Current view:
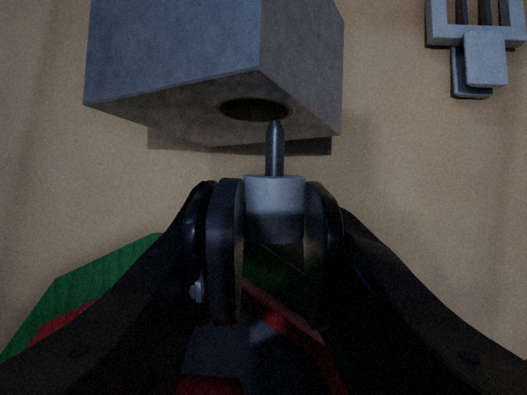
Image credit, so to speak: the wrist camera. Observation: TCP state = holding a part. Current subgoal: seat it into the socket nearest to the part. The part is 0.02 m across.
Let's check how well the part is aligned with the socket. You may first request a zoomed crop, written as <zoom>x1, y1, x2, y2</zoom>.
<zoom>170, 40, 410, 280</zoom>
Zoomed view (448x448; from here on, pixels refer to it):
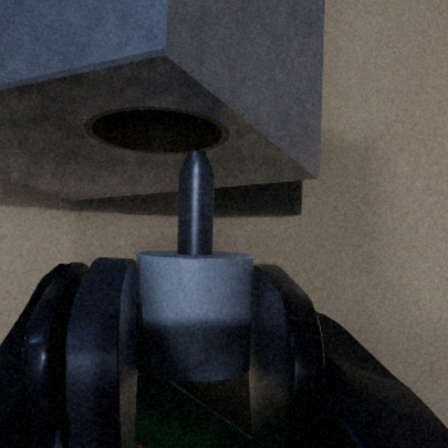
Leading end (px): (196, 150)
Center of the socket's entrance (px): (157, 133)
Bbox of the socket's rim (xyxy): [91, 109, 222, 152]
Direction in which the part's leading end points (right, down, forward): [0.02, -0.99, -0.14]
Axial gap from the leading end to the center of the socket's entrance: 1.5 mm
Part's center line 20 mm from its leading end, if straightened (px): (192, 268)
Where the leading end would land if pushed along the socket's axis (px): (197, 141)
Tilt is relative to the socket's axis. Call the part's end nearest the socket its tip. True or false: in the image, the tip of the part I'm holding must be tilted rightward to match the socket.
True
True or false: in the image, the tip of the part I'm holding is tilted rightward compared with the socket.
False
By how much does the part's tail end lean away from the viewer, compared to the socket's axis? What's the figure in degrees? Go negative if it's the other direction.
11.6
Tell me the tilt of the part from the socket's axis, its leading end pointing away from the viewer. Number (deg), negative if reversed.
-11.6
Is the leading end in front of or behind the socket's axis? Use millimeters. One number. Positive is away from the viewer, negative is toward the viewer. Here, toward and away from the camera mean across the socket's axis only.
3.2
